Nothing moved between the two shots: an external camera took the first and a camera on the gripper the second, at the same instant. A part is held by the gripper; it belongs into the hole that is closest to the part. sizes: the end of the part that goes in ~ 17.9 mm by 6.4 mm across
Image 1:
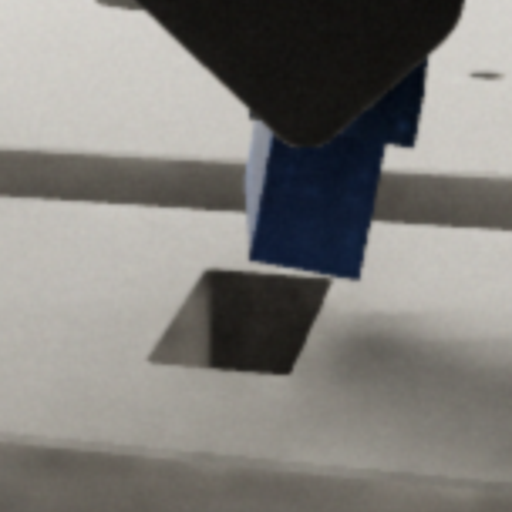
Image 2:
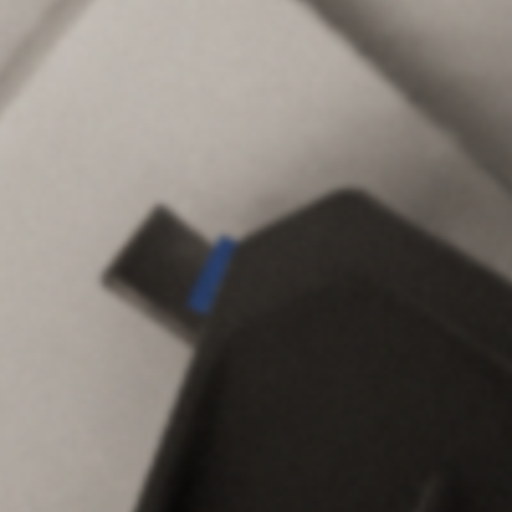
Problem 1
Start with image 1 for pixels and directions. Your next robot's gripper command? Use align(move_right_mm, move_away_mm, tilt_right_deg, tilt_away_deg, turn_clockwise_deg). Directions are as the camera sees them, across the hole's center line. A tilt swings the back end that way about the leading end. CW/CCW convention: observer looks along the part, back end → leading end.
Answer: align(-3.2, 2.6, -9, 2, 10)
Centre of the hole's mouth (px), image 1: (245, 316)
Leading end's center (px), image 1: (298, 226)
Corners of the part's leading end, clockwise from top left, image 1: (244, 177), (342, 194), (360, 282), (248, 262)
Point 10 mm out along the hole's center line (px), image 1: (245, 162)
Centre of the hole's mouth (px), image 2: (214, 302)
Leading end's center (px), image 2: (286, 307)
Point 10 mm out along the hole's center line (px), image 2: (258, 343)
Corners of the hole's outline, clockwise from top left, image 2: (158, 201), (321, 322), (265, 397), (97, 281)
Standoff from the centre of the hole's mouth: 7 mm
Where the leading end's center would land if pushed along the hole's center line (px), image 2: (255, 282)
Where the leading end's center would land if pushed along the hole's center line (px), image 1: (298, 331)
